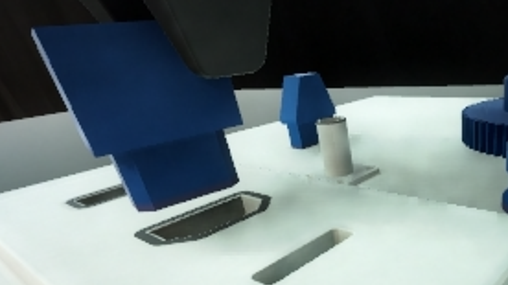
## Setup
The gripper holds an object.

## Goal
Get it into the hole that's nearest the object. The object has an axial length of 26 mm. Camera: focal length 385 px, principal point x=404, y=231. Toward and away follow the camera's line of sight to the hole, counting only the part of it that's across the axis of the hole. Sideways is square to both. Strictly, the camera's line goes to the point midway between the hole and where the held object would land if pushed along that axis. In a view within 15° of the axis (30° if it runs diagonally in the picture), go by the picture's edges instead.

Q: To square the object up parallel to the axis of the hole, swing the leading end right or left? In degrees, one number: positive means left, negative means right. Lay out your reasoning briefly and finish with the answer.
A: Leading end at x=189, y=193
20 mm back along its center line: x=142, y=71
If it were straight, that would be at x=145, y=70
The difference has a component of 2.9 px left
At about 7.57 px/mm, that's 2.9 / 7.57 = 0.4 mm
Its back end leans asin(0.4 / 20) = 1° that way, so its leading end points right
Answer: +1
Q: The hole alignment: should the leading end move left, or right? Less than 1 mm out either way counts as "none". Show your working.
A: Leading end at x=189, y=193, hole at x=213, y=216
Gap along the axis ≈ 5.5 mm
Pushed straight in, it lands at x=199, y=221
Its miss has a component of 14.8 px left
Scale that way ≈ 6.03 px/mm
Offset = 14.8 / 6.03 = 2.5 mm
Answer: right
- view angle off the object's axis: 74 deg
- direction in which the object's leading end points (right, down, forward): [0.10, 0.88, 0.46]
